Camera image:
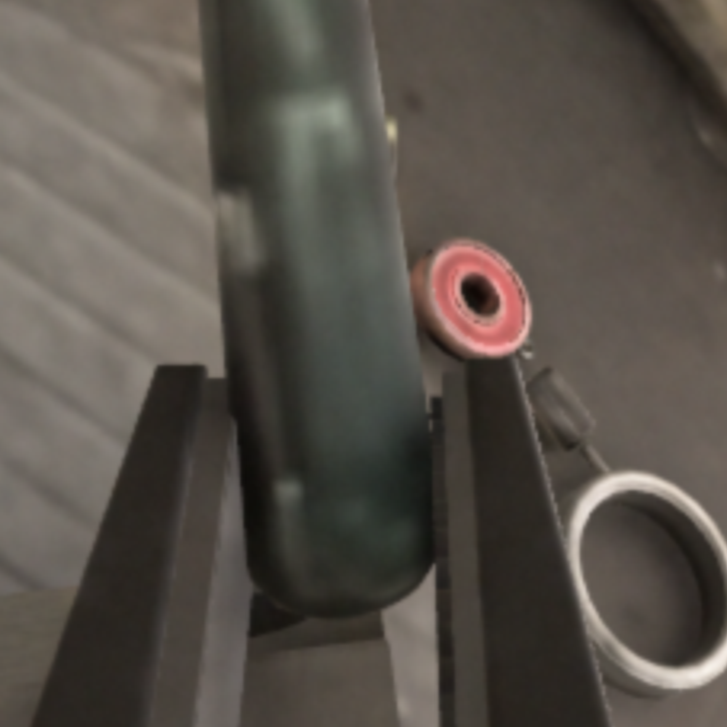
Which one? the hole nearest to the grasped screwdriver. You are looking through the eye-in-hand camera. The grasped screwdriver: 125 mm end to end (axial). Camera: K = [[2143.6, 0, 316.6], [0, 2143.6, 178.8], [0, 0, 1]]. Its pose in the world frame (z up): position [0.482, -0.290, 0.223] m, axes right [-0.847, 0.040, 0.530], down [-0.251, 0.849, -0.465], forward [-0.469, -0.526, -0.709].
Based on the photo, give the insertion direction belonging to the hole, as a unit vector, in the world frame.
[-0.38, 0.81, -0.44]
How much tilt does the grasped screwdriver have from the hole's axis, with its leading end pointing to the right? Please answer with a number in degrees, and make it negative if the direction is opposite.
1
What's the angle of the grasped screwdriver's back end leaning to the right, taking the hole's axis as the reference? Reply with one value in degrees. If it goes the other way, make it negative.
-1
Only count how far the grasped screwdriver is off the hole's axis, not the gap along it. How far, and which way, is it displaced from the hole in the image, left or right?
14.1 mm right
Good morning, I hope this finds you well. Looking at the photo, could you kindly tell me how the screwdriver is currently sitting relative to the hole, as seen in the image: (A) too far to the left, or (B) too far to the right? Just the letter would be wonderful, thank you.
B
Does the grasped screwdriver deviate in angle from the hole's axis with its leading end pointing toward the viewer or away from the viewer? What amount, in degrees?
Away, 20 degrees
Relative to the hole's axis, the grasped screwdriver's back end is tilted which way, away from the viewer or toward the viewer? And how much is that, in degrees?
Toward, 20 degrees
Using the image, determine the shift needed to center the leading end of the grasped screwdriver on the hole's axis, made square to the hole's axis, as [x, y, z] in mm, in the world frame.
[8.4, -3.4, -13.6]
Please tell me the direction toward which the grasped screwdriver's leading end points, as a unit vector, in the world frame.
[-0.52, 0.56, -0.64]
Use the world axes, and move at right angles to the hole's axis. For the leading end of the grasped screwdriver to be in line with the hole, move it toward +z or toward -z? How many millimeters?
-z, 13.6 mm
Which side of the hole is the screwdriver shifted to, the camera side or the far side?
The camera side, 8.1 mm.
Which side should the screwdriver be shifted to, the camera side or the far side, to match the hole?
The far side, 8.1 mm.
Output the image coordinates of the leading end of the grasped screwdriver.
(350, 606)
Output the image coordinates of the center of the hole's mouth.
(194, 622)
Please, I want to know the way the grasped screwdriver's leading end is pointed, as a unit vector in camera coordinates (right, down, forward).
[0.12, 0.91, 0.40]
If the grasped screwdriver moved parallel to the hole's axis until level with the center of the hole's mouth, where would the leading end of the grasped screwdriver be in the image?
(352, 625)
